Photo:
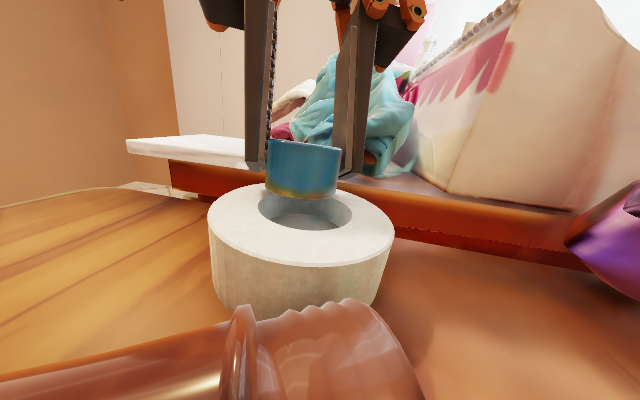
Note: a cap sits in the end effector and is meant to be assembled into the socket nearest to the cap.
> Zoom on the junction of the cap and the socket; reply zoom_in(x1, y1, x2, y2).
zoom_in(220, 110, 410, 300)
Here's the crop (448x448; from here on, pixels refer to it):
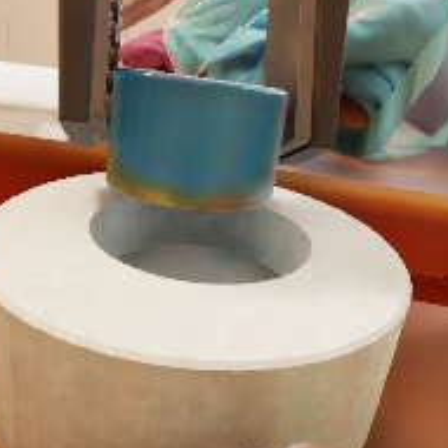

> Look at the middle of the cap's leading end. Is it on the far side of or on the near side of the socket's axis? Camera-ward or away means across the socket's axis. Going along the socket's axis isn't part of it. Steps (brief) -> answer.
Leading end at (190, 186), socket at (203, 228)
Gap along the axis ≈ 3.2 mm
Pushed straight in, it lands at (189, 201)
Its miss has a component of 24.4 px to the far side
Scale that way ≈ 1.96 px/mm
Offset = 24.4 / 1.96 = 12.4 mm
Answer: far side

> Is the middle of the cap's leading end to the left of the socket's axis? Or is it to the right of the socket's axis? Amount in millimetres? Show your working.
Leading end at (190, 186), socket at (203, 228)
Gap along the axis ≈ 3.2 mm
Pushed straight in, it lands at (189, 201)
Its miss has a component of 17.1 px left
Scale that way ≈ 5.39 px/mm
Offset = 17.1 / 5.39 = 3.2 mm
Answer: left, 3.2 mm

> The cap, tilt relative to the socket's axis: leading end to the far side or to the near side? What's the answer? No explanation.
near side
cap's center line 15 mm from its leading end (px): (199, 108)
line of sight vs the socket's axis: 67°
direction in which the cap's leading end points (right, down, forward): [-0.13, 0.95, 0.28]
